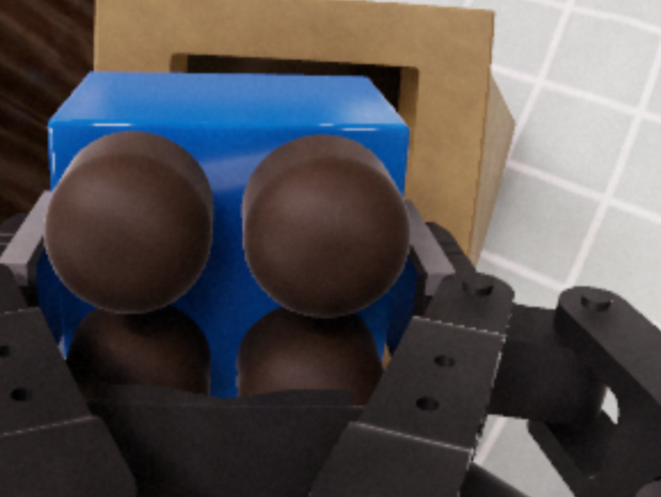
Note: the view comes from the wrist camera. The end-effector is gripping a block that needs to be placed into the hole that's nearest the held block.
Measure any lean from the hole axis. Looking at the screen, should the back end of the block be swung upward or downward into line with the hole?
upward
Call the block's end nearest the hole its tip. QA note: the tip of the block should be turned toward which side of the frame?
Right
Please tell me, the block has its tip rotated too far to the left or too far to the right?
Too far to the left.
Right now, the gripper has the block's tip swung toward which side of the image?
Left
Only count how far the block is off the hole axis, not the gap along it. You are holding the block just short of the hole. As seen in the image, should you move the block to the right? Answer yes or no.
Yes
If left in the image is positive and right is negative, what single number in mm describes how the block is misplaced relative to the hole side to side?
+13.7 mm
